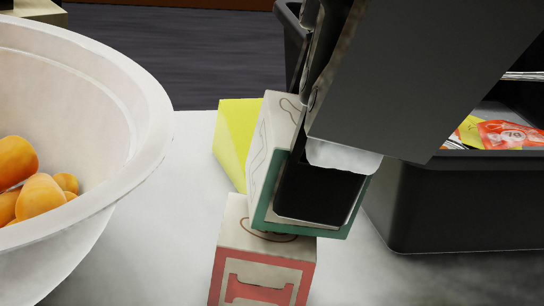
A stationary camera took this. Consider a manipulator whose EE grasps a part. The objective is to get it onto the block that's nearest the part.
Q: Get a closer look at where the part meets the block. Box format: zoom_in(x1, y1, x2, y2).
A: zoom_in(120, 26, 400, 306)
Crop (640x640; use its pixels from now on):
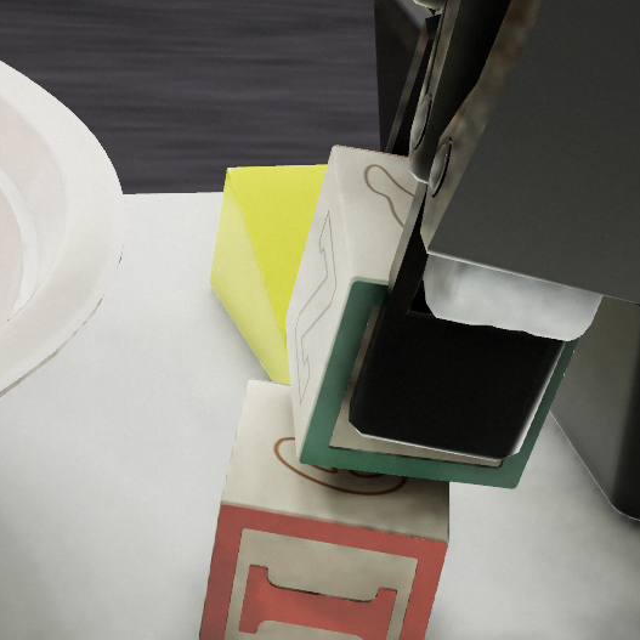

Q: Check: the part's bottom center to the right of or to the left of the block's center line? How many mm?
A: 5.4 mm right

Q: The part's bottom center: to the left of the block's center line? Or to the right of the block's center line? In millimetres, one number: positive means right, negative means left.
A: 5.4
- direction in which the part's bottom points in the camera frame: [-0.24, 0.79, 0.56]
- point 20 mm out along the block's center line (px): (368, 328)

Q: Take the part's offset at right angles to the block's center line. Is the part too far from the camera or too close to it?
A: Too far from the camera, by 6.3 mm.

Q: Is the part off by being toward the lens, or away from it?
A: Away from the lens, 6.3 mm.
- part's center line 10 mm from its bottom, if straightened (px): (409, 338)
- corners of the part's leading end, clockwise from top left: (284, 317), (480, 345), (516, 491), (296, 464)
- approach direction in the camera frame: [-0.17, 0.86, 0.48]
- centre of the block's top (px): (343, 454)
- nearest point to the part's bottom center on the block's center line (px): (350, 416)

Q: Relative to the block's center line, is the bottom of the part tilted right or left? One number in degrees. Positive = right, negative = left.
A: -5

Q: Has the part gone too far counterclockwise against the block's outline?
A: Yes

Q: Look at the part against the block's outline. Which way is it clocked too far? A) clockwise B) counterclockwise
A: B

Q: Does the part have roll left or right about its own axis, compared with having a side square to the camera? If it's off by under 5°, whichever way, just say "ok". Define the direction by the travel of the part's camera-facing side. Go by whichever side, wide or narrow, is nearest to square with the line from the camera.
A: right

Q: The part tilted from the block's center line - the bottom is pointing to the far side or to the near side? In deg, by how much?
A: 6° to the far side

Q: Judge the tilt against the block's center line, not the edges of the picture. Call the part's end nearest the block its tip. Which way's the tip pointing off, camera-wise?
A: Away from the camera.
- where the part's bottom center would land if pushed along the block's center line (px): (387, 437)
